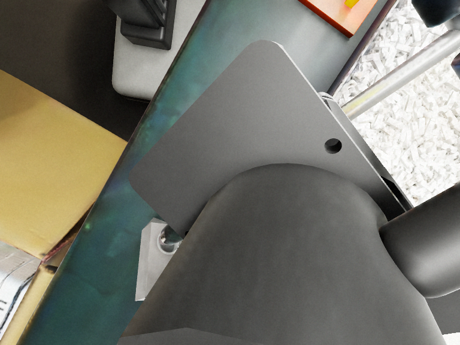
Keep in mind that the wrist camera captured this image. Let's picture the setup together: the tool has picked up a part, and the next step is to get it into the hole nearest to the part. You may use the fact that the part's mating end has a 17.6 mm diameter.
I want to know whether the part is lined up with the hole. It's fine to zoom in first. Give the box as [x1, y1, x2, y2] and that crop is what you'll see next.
[130, 190, 230, 290]
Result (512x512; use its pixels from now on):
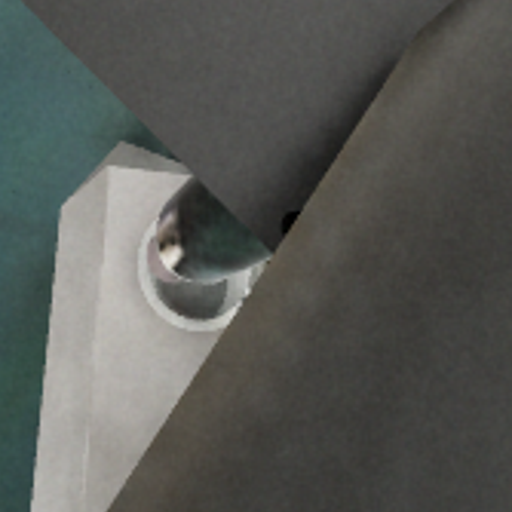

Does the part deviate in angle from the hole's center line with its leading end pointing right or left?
left

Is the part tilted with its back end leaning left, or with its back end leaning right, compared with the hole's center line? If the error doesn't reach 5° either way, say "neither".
right

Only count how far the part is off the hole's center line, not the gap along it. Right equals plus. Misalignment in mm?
-8 mm

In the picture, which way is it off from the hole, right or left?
left

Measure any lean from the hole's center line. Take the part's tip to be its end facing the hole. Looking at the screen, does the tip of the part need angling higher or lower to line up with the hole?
Higher

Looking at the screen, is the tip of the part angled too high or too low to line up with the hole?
Too low
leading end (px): [166, 259]
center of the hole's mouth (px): [200, 265]
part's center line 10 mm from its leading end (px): [197, 238]
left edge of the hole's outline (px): [148, 254]
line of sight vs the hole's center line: 27°
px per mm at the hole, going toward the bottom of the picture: 5.2
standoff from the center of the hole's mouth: 3 mm
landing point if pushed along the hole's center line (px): [160, 263]
